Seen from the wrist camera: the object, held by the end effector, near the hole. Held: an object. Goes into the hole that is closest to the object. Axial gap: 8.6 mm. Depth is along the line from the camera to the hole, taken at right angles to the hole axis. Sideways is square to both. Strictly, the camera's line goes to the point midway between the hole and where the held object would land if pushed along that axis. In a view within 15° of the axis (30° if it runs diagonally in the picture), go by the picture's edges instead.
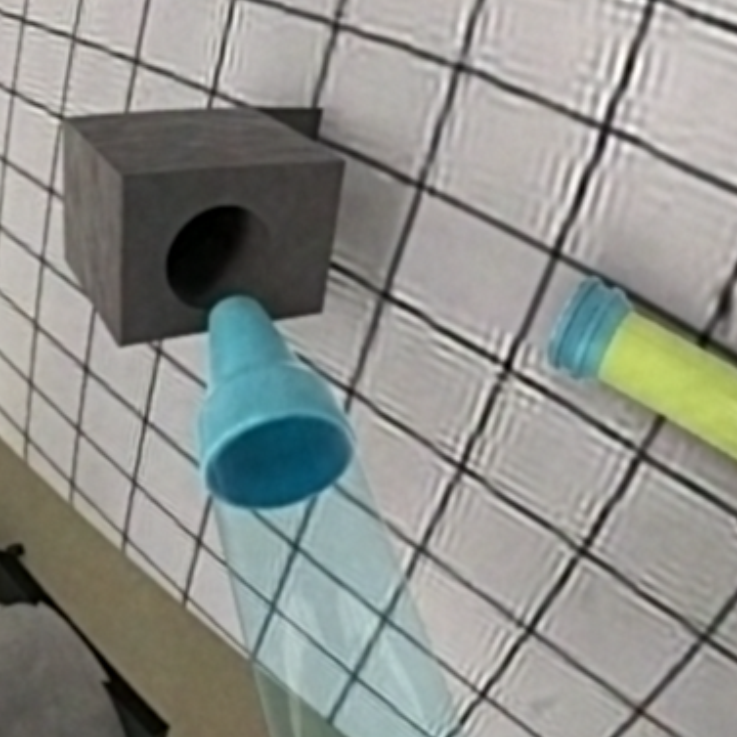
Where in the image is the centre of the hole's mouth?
[219, 258]

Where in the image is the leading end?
[234, 314]

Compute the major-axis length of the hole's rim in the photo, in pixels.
116 px

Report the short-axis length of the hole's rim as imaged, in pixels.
94 px

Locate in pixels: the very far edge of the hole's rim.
[250, 291]

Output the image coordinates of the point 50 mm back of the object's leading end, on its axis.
[286, 482]

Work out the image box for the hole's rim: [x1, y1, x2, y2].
[165, 204, 270, 309]

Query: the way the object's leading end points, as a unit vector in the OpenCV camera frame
[-0.23, -0.72, 0.66]

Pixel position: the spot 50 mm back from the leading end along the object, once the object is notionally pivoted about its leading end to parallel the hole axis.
[348, 438]

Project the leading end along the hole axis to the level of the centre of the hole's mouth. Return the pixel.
[219, 297]

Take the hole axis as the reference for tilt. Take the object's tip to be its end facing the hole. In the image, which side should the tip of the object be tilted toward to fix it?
Left

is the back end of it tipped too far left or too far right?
left

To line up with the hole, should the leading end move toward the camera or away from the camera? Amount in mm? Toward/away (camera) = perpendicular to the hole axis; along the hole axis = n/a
Toward, 8.6 mm

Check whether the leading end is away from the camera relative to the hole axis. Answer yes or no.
Yes
